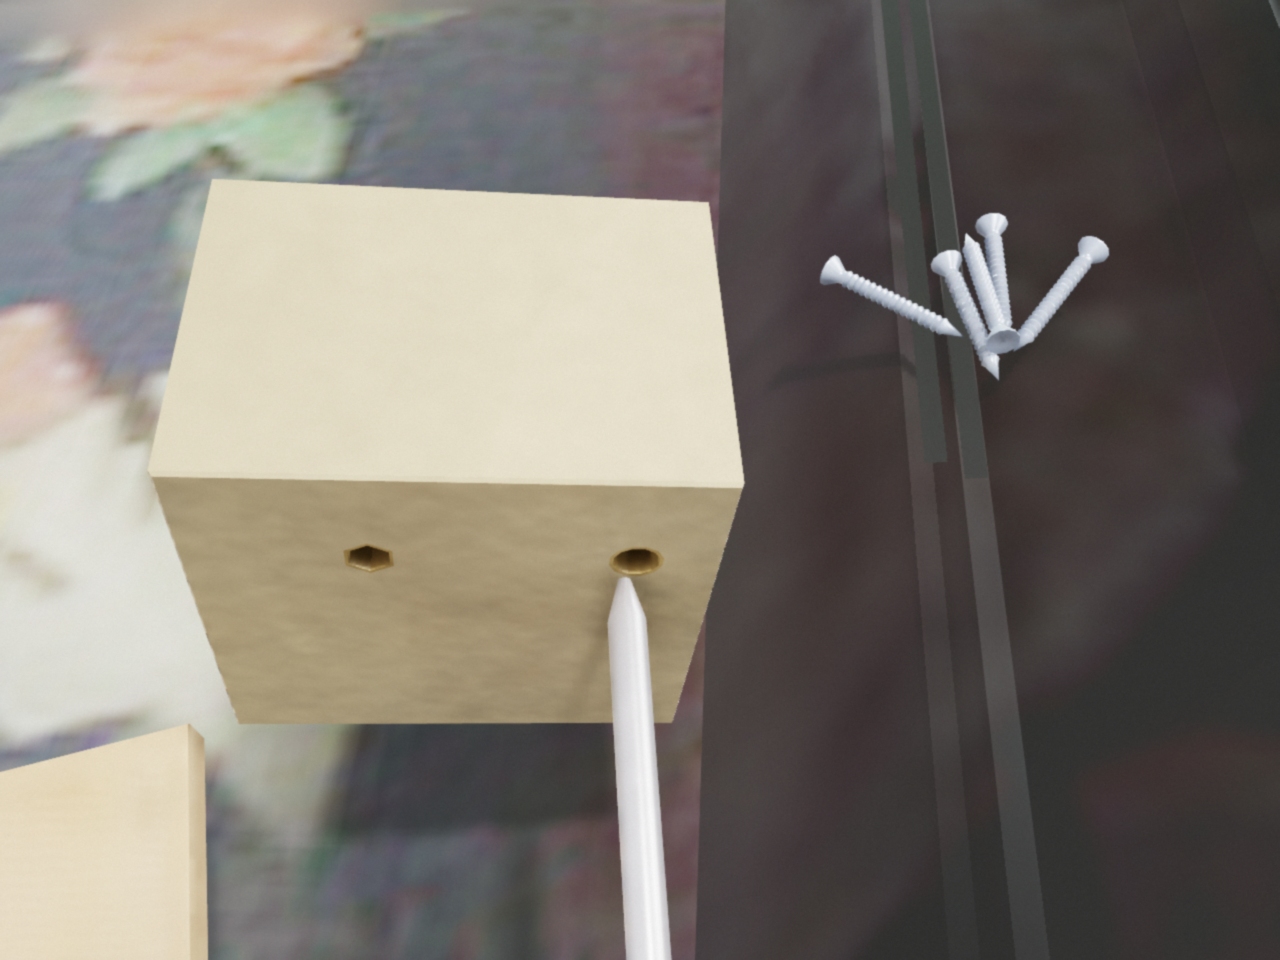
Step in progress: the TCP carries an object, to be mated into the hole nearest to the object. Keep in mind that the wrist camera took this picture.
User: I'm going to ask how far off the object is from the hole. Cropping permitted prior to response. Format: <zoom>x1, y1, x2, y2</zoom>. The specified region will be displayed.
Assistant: <zoom>480, 500, 830, 850</zoom>
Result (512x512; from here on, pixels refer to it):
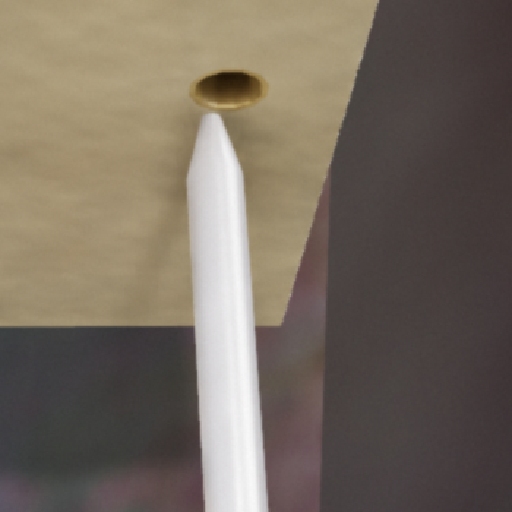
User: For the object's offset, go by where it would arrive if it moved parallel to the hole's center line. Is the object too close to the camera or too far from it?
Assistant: Too far
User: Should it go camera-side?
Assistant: Yes.
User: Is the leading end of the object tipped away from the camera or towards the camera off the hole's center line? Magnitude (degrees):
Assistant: 4 deg towards
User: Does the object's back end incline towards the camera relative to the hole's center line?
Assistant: No
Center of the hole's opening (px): (228, 90)
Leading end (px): (211, 117)
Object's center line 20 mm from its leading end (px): (223, 322)
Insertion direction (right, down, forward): [-0.05, -0.81, 0.58]
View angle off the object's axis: 63 deg
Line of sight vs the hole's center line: 58 deg
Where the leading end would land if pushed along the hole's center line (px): (210, 109)
